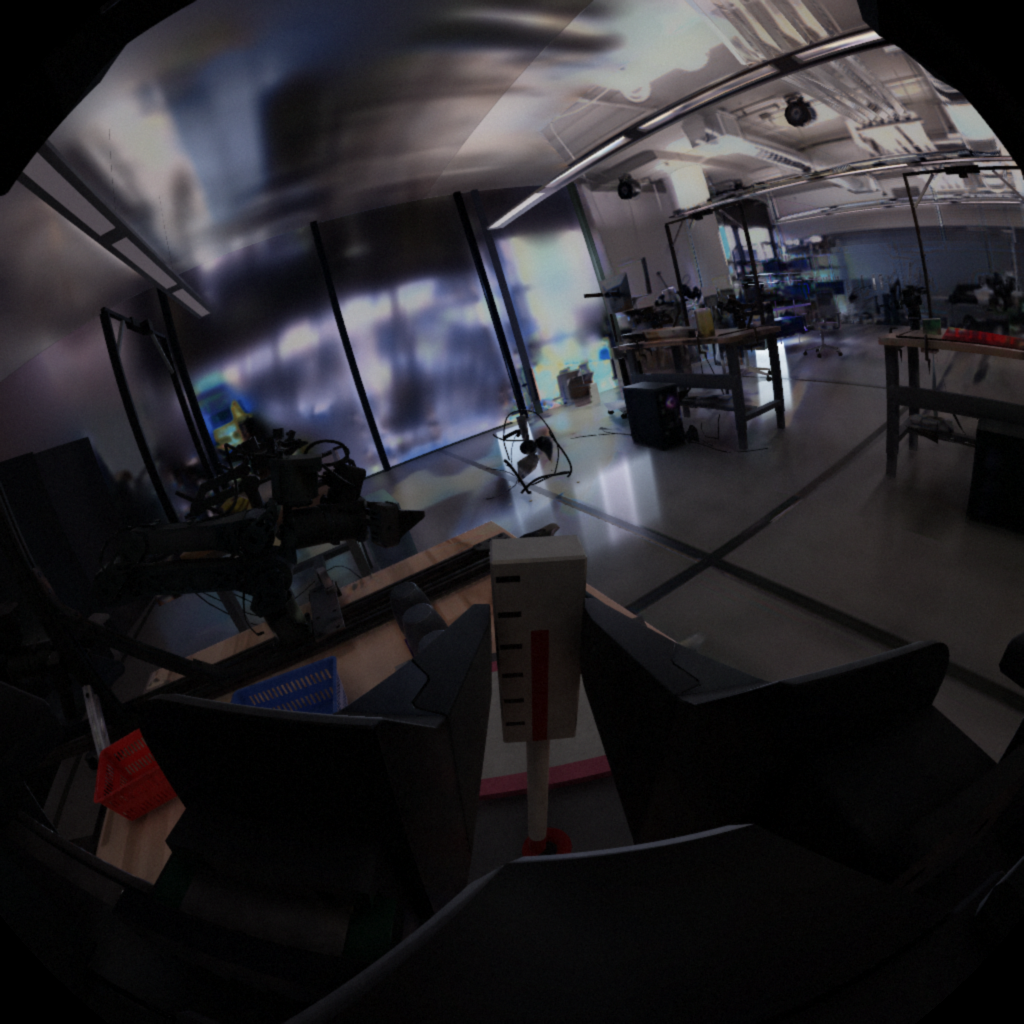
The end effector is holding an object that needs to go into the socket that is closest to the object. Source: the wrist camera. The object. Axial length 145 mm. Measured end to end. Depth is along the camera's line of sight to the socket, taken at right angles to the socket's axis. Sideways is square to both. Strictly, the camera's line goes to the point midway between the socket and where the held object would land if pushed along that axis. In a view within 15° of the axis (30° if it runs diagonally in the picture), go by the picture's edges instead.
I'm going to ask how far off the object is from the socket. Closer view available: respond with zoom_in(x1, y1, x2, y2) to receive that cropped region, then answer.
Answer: zoom_in(490, 800, 590, 900)
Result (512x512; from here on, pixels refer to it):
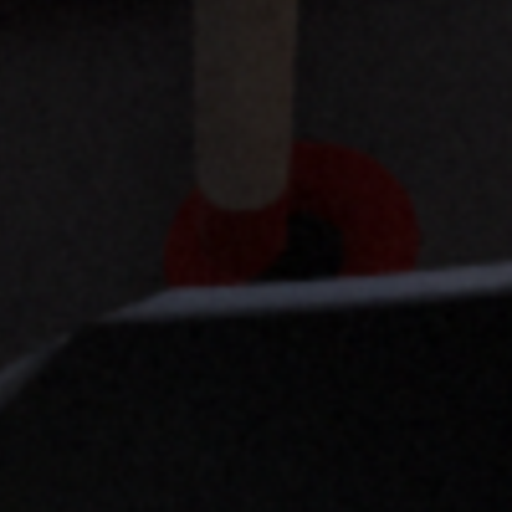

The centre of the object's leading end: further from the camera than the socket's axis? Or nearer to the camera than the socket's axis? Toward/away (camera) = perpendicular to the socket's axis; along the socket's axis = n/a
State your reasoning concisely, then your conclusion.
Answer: Bottom at (242, 257), socket at (290, 248)
Gap along the axis ≈ 6.8 mm
Pushed straight in, it lands at (259, 285)
Its miss has a component of 19.6 px nearer to the camera
Scale that way ≈ 9.88 px/mm
Offset = 19.6 / 9.88 = 2.0 mm
So: nearer

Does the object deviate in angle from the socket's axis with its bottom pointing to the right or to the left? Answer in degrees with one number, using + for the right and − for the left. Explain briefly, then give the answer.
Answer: Bottom at (242, 257)
30 mm back along its center line: (243, 99)
If it were straight, that would be at (151, 110)
The difference has a component of 84.9 px to the right
At about 13.65 px/mm, that's 84.9 / 13.65 = 6.2 mm
Its tail end leans asin(6.2 / 30) = 12° that way, so its bottom points to the left
So: -12

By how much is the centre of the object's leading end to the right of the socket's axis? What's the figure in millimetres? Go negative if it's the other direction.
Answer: -3.9
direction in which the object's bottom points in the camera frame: [0.04, 0.92, 0.38]
